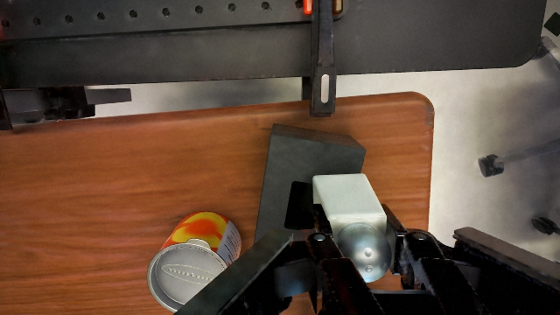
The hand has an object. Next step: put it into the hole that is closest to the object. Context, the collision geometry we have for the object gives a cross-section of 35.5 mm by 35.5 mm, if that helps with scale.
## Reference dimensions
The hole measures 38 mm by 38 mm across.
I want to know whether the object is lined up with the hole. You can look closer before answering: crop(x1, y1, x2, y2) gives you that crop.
crop(230, 85, 460, 315)
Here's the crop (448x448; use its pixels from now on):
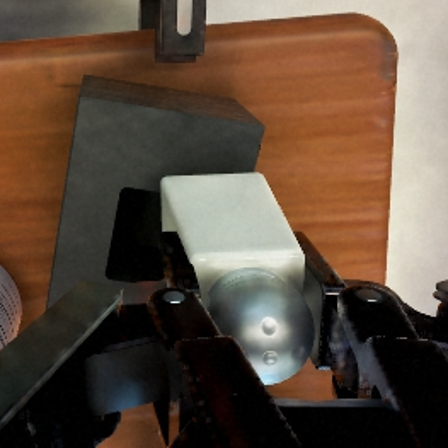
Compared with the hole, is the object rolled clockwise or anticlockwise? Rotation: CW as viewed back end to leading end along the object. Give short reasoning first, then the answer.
Across its leading end, its midline runs from x=161, y=223 to x=262, y=219
Matched to the hole, that would run from x=162, y=213 to x=261, y=229
So it's rolled about 12° anticlockwise
So: Anticlockwise
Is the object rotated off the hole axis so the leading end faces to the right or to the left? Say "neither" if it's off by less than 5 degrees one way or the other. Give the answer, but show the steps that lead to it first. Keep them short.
Leading end at x=211, y=221
50 mm back along its center line: x=242, y=292
If it were straight, that would be at x=244, y=294
The difference has a component of 1.9 px to the left
At about 3.76 px/mm, that's 1.9 / 3.76 = 0.5 mm
Its back end leans asin(0.5 / 50) = 1° that way, so its leading end points to the right
So: neither
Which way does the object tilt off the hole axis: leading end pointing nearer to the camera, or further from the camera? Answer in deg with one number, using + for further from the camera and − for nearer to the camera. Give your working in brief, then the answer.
If it were straight, the object would be seen about 25° from end-on
It's seen about 24° from end-on
Its back end leans 25 - 24 = 1° nearer to the camera, so its leading end points further from the camera
So: 1
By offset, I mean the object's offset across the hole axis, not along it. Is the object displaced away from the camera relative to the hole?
No
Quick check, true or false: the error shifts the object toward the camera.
True
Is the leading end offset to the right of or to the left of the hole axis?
Right
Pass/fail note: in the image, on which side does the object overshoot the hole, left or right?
Right
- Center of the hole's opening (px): x=162, y=241
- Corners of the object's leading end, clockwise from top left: x=160, y=175, x=263, y=171, x=261, y=265, x=162, y=269
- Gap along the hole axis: 9.1 mm
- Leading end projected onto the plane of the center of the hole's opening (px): x=207, y=211
